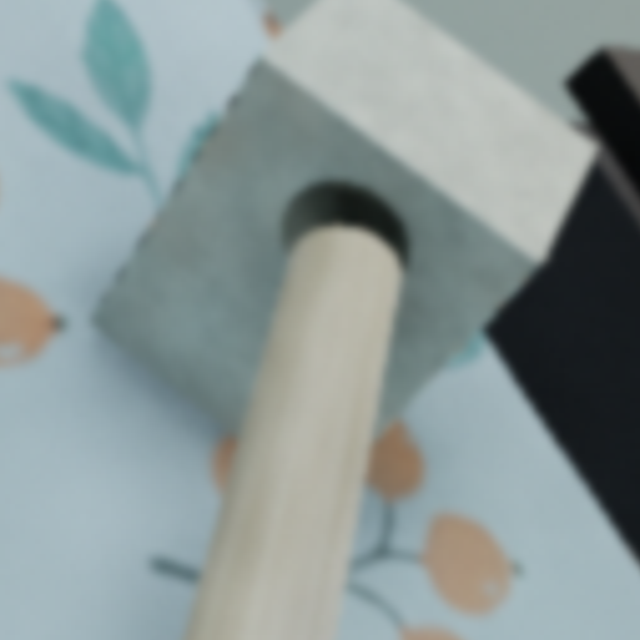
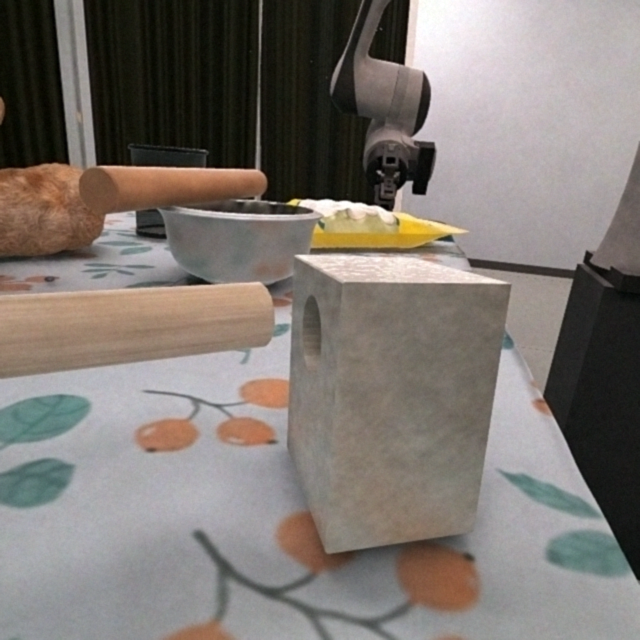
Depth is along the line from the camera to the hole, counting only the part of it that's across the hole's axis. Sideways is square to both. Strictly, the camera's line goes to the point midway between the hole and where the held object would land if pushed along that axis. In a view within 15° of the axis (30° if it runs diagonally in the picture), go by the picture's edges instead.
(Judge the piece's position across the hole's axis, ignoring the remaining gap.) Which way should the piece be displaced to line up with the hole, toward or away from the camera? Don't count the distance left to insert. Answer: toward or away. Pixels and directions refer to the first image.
away
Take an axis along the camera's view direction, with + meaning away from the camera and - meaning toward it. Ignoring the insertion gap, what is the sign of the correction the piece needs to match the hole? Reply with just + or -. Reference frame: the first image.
+
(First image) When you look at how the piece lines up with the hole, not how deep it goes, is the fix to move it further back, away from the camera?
Yes
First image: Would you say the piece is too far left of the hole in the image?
No
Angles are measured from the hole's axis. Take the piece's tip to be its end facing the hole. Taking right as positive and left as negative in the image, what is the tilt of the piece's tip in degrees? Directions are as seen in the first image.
-14.2°
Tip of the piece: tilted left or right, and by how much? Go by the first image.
Left by 14.2°
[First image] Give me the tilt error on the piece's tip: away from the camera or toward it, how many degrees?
Toward the camera, 1.6°
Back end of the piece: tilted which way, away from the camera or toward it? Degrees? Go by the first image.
Away from the camera, 1.6°
